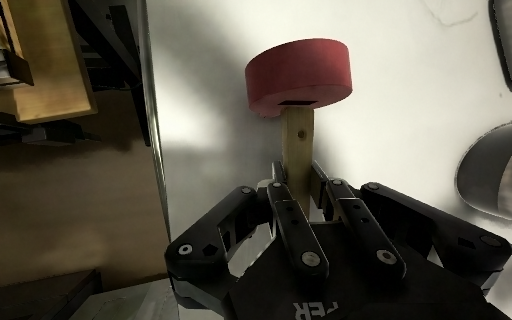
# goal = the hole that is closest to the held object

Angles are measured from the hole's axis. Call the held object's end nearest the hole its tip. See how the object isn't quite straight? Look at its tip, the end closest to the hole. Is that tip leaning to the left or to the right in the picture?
Right
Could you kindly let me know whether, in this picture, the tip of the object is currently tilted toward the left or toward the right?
The tip is tilted toward the right.
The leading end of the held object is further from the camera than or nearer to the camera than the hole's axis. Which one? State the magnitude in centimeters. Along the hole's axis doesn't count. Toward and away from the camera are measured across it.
Can't tell exactly from this view: somewhere between 0.50 cm nearer and 0.90 cm further. I'd look again from closer, or from another side.
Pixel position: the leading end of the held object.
(297, 107)
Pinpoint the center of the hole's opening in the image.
(298, 102)
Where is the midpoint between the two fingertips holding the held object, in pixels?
(292, 170)
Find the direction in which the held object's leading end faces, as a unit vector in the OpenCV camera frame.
[-0.04, -0.99, -0.10]
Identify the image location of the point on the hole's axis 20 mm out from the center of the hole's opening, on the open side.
(301, 131)
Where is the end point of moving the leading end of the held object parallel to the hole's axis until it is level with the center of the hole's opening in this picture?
(297, 104)
